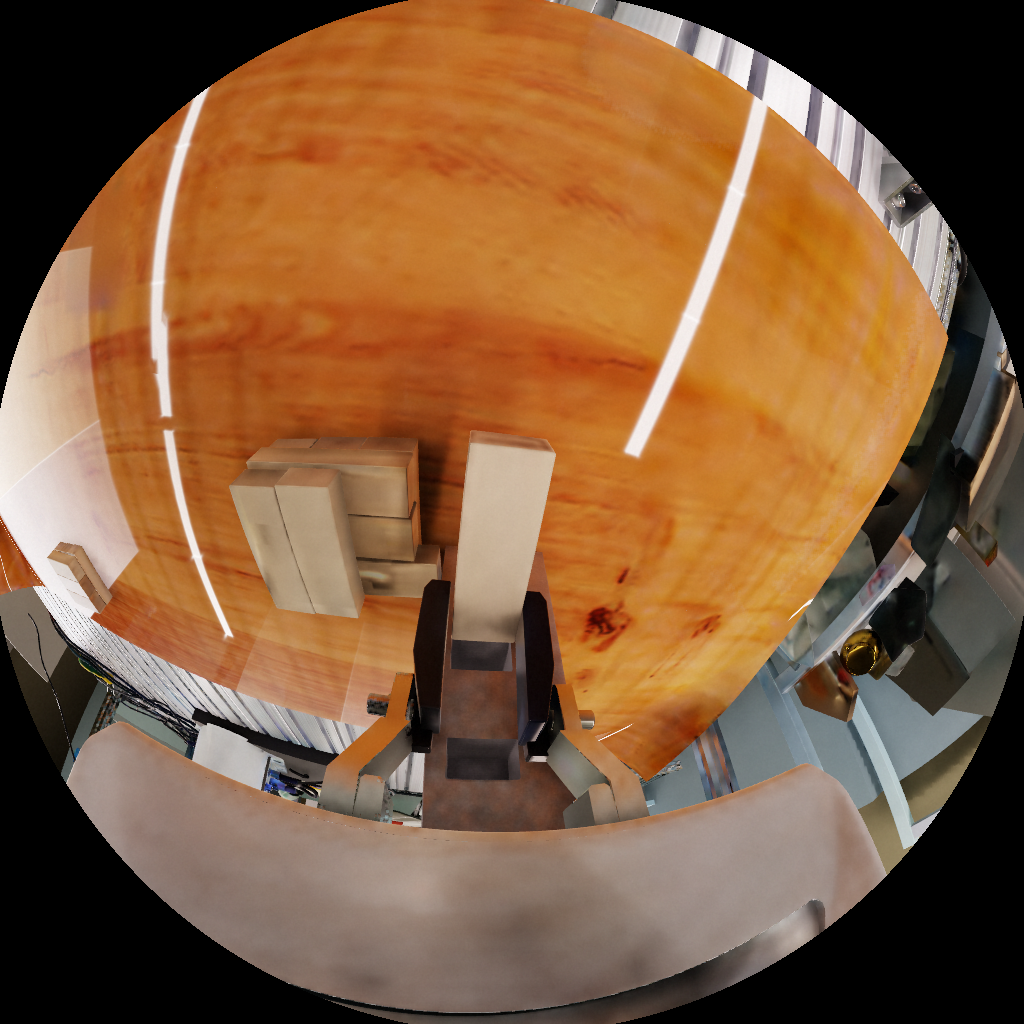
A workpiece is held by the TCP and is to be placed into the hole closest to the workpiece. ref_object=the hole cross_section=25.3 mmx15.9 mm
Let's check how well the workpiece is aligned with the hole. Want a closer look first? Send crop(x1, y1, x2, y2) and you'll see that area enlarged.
crop(290, 410, 620, 740)
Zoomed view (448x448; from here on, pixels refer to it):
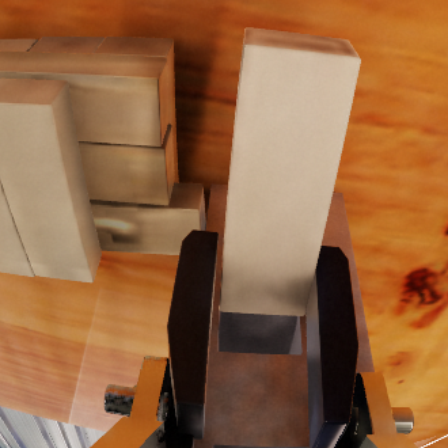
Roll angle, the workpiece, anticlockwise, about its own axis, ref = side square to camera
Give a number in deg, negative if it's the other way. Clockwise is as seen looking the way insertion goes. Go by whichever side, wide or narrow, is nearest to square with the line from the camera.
7
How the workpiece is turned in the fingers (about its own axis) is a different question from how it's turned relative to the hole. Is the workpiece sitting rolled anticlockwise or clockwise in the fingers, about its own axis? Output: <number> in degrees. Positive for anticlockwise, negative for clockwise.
1
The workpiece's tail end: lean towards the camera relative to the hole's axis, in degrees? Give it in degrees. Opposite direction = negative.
-8
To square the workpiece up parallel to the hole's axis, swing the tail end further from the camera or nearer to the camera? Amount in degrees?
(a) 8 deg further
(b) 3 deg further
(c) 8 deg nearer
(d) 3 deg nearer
c
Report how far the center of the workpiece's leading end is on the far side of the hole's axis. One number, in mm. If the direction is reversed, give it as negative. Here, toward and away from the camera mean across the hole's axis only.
3
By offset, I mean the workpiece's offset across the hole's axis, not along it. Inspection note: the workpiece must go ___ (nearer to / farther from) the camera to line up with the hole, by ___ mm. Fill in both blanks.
Nearer to, 3 mm
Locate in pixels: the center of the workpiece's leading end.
(261, 296)
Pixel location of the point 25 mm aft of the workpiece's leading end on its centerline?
(271, 229)
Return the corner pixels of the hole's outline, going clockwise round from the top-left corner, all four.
(219, 308), (299, 312), (302, 354), (216, 351)
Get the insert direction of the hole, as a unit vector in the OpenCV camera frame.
[-0.14, 0.82, 0.56]
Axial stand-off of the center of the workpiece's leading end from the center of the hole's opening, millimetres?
14 mm
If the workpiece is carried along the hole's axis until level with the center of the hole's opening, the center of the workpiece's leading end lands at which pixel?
(258, 322)
